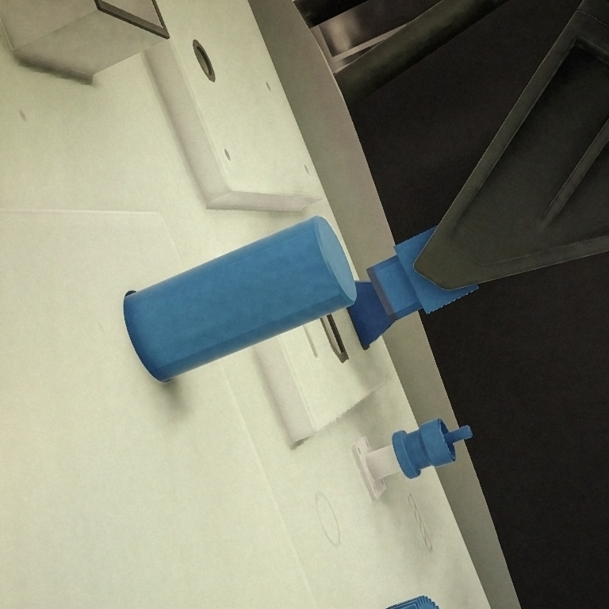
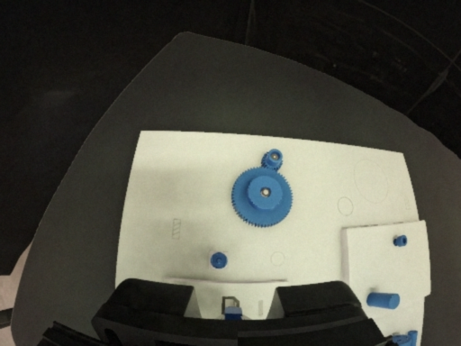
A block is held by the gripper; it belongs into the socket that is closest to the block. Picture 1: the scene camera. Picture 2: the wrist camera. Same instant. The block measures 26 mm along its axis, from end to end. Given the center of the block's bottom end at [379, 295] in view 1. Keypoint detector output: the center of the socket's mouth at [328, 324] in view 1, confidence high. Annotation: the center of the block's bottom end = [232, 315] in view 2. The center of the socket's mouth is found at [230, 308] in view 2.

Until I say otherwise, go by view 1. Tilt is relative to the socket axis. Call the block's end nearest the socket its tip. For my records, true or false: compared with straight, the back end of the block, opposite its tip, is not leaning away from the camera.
False
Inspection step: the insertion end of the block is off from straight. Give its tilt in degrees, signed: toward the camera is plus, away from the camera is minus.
5°
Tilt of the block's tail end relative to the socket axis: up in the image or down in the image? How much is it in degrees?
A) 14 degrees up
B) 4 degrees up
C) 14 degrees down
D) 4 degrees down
B
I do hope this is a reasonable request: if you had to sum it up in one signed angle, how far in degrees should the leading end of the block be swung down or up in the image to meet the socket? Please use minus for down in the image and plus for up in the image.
+4°
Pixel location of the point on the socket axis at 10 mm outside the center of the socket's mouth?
[360, 311]
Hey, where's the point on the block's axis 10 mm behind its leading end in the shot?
[410, 280]
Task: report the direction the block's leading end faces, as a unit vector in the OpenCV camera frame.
[-0.88, 0.44, 0.16]
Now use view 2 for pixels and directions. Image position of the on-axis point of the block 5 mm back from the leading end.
[232, 317]
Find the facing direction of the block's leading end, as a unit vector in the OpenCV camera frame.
[0.01, 0.34, 0.94]
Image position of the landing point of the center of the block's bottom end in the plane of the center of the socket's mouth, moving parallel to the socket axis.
[231, 311]
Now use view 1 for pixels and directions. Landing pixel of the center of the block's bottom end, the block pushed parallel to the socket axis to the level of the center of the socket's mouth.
[325, 317]
